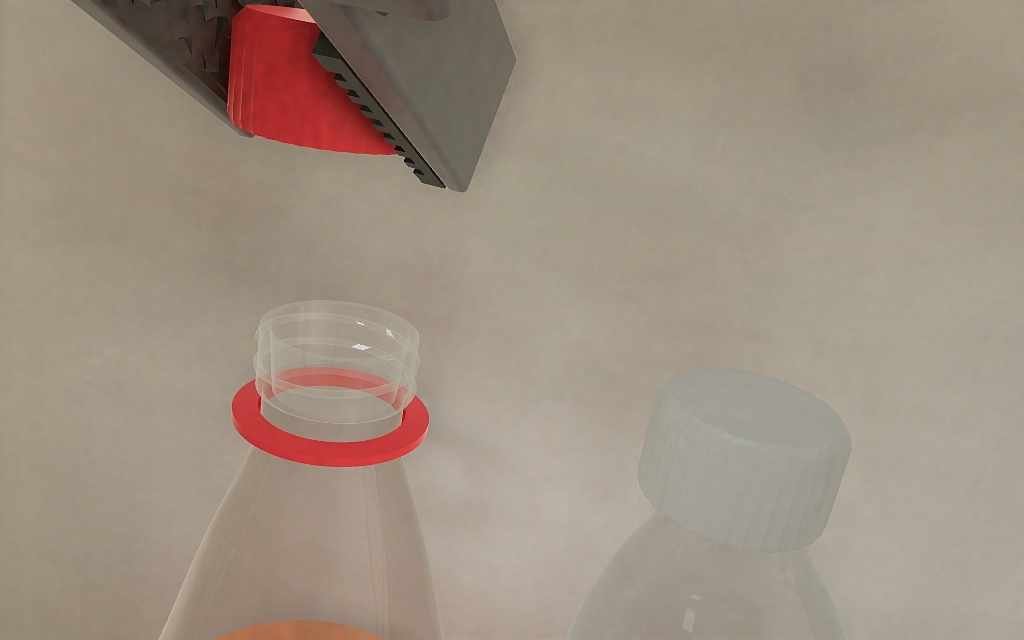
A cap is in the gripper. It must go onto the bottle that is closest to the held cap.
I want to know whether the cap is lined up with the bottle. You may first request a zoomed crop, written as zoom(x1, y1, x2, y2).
zoom(150, 0, 590, 440)
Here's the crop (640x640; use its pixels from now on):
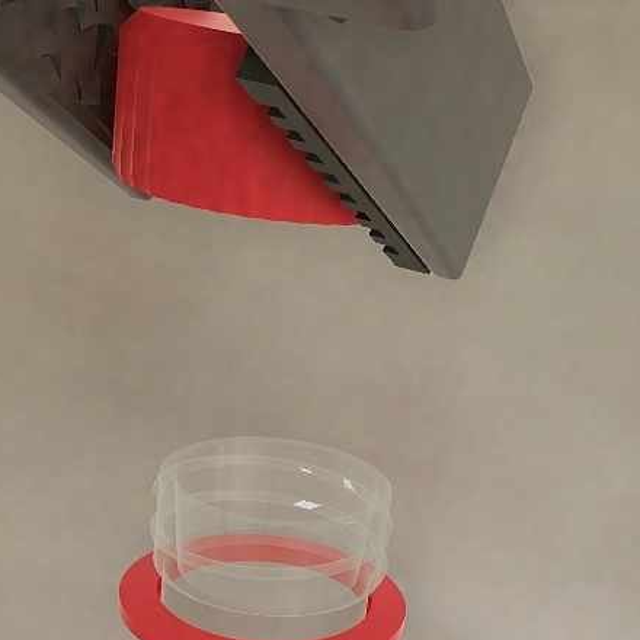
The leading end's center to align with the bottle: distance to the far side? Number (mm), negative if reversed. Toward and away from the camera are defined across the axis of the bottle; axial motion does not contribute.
-4
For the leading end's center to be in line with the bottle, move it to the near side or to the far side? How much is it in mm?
4 mm to the near side
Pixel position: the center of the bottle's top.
(278, 478)
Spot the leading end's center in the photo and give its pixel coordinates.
(263, 191)
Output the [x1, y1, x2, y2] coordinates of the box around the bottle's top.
[160, 436, 393, 527]
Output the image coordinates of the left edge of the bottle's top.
(159, 467)
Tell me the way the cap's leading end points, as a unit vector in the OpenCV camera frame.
[-0.16, 0.93, 0.34]
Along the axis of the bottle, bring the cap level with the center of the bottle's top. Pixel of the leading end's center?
(238, 460)
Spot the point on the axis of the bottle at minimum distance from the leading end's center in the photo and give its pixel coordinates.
(307, 205)
